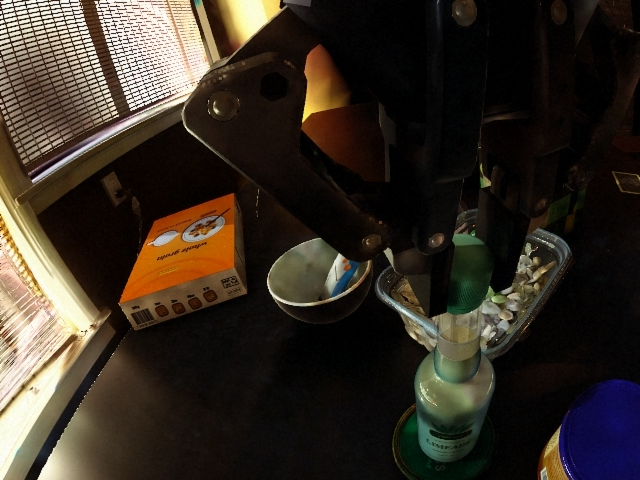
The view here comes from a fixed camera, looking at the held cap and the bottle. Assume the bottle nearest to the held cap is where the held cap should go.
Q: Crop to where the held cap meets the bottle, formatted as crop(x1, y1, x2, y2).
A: crop(400, 210, 540, 350)
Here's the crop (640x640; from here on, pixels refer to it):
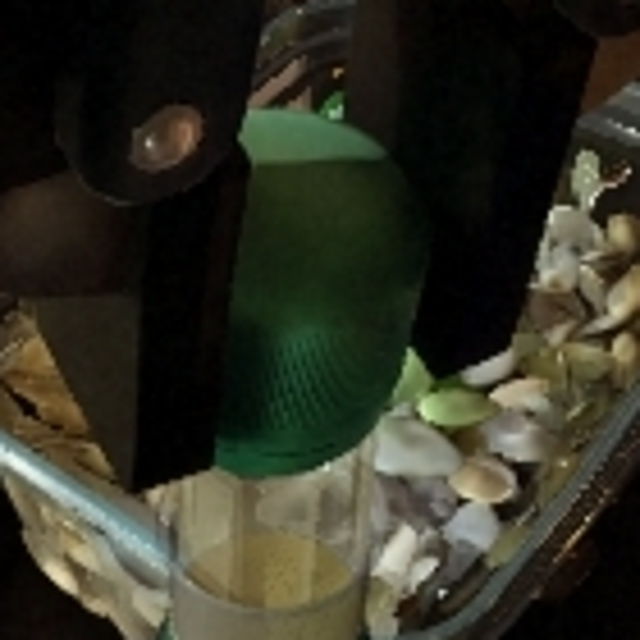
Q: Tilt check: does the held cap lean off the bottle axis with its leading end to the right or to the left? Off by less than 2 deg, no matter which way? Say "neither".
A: left
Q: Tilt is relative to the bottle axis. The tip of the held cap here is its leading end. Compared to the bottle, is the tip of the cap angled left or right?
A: Left.
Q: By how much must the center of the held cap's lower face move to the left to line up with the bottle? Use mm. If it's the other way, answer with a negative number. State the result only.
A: -1.7
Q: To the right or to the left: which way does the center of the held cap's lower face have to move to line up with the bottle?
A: right
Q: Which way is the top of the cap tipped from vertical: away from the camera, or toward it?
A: toward
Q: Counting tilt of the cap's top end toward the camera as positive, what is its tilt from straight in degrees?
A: 9°
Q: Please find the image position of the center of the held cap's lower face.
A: (261, 363)
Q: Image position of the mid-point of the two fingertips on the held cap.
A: (276, 345)
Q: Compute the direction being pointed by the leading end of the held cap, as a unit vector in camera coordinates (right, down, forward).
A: [0.21, 0.71, 0.67]
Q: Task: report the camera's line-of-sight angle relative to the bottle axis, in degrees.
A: 44
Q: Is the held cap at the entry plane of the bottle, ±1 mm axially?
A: no
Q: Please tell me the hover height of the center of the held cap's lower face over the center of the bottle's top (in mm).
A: 7.4
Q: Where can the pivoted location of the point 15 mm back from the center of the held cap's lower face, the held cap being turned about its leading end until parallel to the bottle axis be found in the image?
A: (261, 236)
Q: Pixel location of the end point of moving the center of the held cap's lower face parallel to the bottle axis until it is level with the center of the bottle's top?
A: (260, 419)
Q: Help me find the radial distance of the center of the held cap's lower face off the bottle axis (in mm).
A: 1.7
